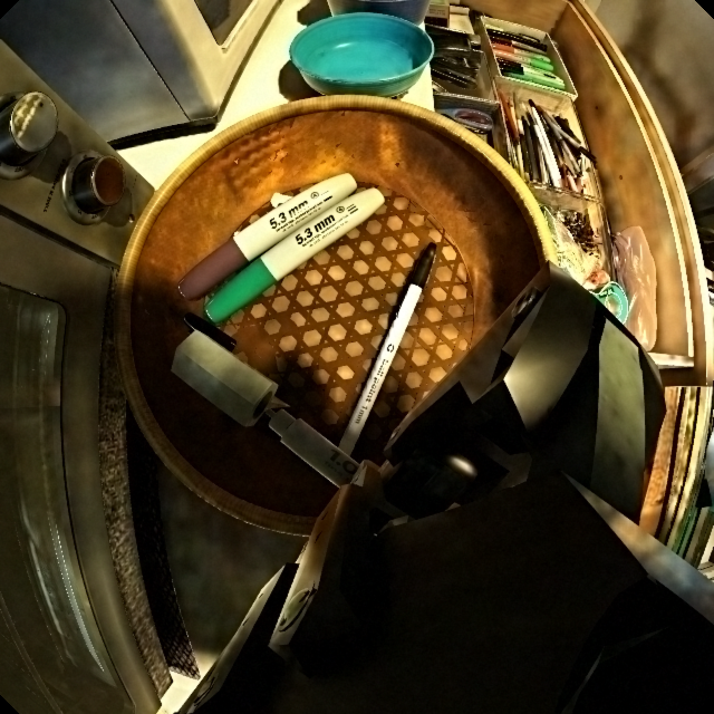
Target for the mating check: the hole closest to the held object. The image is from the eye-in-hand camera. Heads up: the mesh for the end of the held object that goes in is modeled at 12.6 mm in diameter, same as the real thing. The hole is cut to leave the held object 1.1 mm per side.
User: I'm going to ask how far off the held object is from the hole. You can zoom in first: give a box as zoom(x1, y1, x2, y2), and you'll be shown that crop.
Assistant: zoom(230, 350, 380, 500)
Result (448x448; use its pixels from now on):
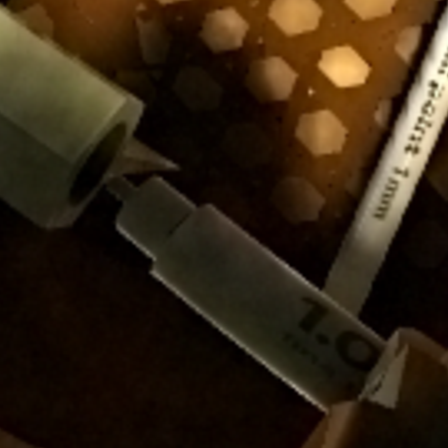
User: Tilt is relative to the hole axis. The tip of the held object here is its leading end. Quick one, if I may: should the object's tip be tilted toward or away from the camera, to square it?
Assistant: Toward
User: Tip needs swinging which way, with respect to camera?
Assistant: Toward the camera.
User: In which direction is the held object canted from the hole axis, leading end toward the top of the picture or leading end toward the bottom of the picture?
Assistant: up
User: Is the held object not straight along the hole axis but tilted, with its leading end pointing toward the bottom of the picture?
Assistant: no
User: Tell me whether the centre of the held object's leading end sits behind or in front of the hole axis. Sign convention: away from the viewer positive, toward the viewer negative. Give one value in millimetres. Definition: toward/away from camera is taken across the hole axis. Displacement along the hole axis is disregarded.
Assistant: -2
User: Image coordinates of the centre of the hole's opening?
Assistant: (97, 165)
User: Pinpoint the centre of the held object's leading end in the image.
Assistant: (109, 178)
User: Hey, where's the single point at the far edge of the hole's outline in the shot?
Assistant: (106, 171)
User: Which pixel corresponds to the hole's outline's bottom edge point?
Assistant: (68, 208)
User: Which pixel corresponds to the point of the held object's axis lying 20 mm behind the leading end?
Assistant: (218, 271)
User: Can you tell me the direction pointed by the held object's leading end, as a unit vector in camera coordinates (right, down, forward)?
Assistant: [-0.79, -0.58, 0.22]
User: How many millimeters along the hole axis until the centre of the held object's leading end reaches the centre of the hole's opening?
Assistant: 3 mm
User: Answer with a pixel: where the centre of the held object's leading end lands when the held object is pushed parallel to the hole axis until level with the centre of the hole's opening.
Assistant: (92, 165)
